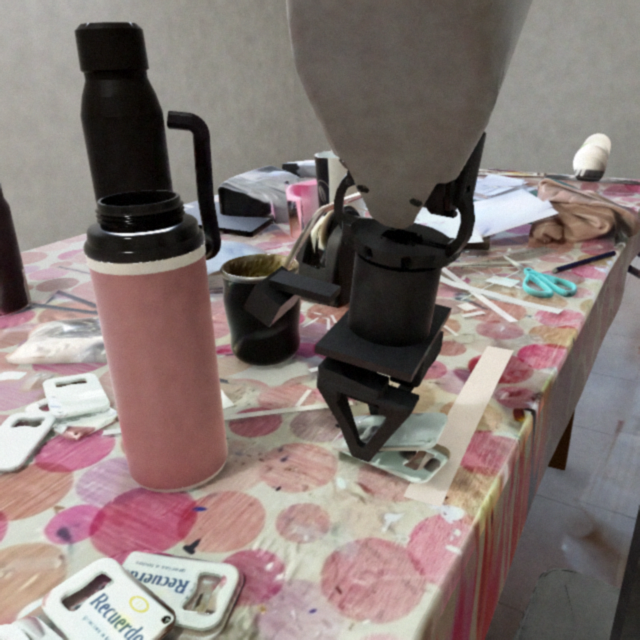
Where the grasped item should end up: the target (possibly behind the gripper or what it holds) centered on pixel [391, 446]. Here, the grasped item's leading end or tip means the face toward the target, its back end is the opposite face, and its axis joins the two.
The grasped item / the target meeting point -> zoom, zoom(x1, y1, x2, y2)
zoom(300, 310, 540, 550)
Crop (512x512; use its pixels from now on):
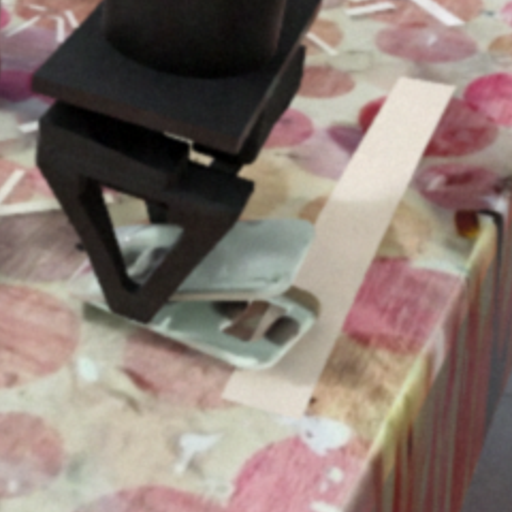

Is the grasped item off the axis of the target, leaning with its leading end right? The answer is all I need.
Yes

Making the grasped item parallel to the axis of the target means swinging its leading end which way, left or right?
Left

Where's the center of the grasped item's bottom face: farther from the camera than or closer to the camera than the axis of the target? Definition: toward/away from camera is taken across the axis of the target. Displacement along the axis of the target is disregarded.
Closer

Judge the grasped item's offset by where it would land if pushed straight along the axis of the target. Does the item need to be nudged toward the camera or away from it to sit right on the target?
Away from it

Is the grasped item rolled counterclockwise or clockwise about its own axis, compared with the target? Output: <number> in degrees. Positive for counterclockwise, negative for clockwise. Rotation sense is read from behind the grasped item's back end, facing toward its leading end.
+13

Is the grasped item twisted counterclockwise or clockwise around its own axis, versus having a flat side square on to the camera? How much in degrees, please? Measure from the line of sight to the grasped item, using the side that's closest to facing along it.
27 degrees clockwise

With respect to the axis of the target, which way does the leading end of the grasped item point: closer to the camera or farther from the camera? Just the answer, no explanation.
Closer

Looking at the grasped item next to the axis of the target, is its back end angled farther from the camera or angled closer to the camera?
Farther

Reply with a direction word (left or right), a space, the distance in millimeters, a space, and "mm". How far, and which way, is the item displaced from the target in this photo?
left 1.7 mm

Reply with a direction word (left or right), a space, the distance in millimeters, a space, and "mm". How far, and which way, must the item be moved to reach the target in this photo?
right 1.7 mm

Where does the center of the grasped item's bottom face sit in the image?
(191, 265)

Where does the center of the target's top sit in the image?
(195, 291)

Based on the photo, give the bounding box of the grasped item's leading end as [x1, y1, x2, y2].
[60, 226, 322, 303]

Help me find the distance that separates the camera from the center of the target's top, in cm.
47.9 cm

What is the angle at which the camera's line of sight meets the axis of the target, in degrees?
55

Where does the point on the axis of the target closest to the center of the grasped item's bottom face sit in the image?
(196, 257)

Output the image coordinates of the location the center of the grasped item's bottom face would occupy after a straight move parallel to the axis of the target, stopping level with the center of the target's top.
(190, 300)
